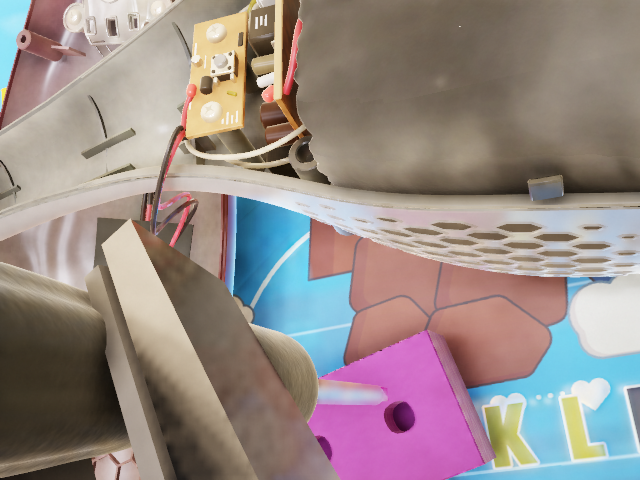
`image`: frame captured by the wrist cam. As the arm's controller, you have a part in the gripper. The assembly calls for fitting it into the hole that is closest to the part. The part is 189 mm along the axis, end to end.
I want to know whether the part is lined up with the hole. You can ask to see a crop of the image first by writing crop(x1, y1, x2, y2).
crop(330, 350, 450, 470)
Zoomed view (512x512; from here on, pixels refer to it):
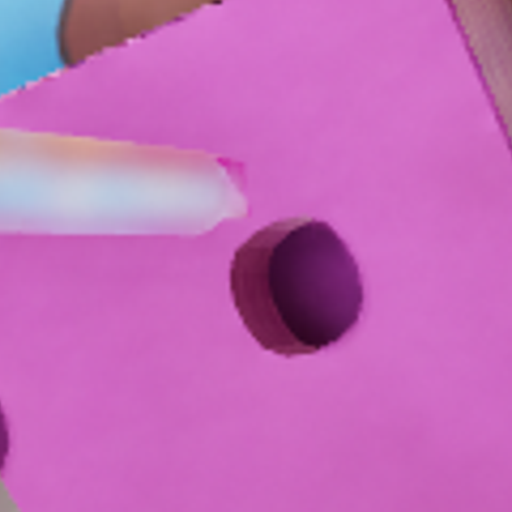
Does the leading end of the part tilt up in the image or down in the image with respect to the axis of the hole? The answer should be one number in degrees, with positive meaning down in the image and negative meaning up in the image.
1
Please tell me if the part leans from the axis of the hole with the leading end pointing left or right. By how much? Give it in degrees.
0°
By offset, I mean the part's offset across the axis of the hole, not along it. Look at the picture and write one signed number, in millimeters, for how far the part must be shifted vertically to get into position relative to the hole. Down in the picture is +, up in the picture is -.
+5.9 mm
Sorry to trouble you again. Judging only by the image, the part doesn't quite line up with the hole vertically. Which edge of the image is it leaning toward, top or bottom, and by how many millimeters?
Top, 5.9 mm
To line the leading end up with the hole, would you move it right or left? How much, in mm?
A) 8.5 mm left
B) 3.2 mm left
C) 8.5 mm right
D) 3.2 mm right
B
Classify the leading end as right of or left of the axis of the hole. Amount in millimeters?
right, 3.2 mm
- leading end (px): [238, 195]
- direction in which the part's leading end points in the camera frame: [0.34, 0.21, 0.92]
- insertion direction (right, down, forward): [0.34, 0.19, 0.92]
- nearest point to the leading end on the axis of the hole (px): [188, 297]
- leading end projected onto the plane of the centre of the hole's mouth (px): [340, 195]
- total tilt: 1°
